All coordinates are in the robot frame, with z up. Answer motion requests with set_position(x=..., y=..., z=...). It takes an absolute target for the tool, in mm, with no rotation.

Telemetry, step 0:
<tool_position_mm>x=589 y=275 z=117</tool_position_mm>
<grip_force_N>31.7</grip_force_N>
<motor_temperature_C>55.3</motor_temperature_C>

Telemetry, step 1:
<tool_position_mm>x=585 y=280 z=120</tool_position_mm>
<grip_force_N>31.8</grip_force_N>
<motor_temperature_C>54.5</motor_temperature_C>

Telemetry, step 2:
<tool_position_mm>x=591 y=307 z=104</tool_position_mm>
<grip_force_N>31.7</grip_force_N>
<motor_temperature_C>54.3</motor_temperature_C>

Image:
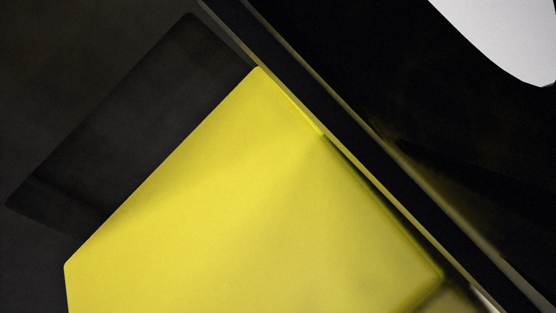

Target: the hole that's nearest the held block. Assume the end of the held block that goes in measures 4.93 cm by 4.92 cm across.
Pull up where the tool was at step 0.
x=589 y=275 z=117
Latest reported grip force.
31.7 N
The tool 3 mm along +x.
set_position(x=594, y=307, z=104)
